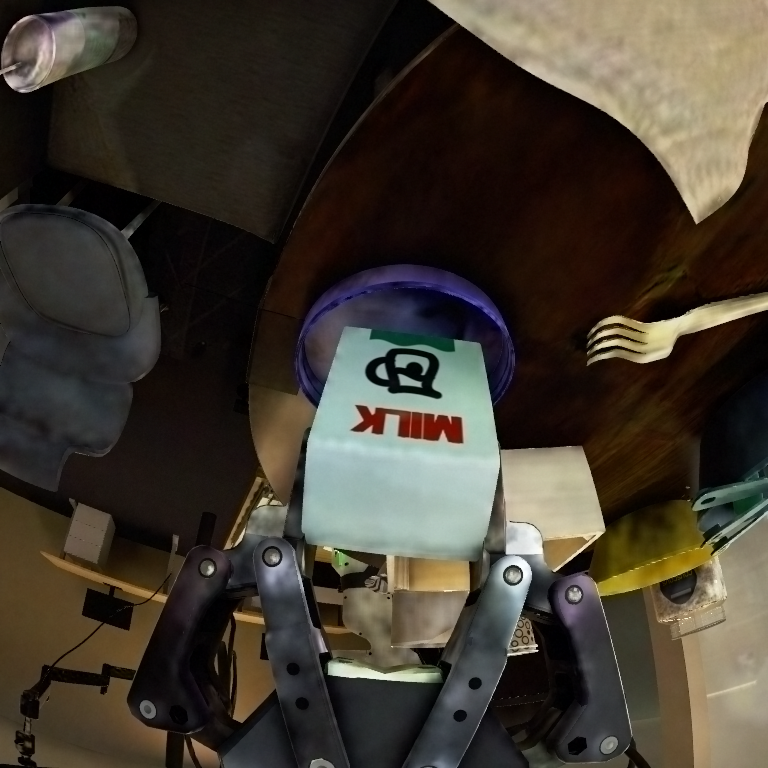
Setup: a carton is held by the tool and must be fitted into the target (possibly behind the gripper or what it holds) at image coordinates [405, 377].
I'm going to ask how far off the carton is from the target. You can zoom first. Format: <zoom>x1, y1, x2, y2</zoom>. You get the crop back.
<zoom>140, 240, 600, 700</zoom>
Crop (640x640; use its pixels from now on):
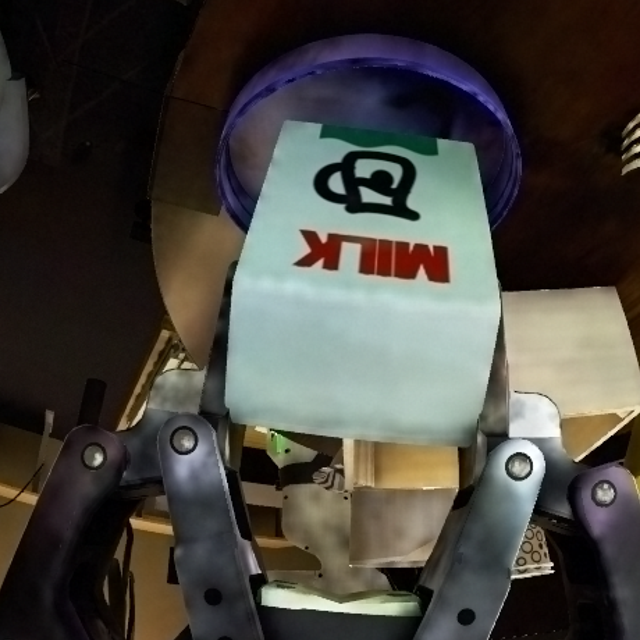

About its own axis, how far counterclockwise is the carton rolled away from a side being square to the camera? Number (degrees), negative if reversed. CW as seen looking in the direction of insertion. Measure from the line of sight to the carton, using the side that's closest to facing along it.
-5

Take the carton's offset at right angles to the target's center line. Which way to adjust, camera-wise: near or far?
Far.

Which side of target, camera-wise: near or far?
Near.

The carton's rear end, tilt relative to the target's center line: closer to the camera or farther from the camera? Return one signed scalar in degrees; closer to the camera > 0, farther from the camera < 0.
8

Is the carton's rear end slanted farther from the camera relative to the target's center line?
no
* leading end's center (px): (371, 200)
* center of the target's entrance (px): (369, 190)
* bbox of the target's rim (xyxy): [220, 66, 515, 274]
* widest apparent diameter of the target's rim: 296 px
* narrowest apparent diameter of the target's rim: 207 px
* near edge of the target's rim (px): (363, 64)
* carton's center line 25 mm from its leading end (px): (367, 265)
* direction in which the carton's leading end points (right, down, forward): [0.08, -0.65, 0.75]
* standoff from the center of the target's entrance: 8.6 mm
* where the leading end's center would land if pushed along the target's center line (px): (370, 179)
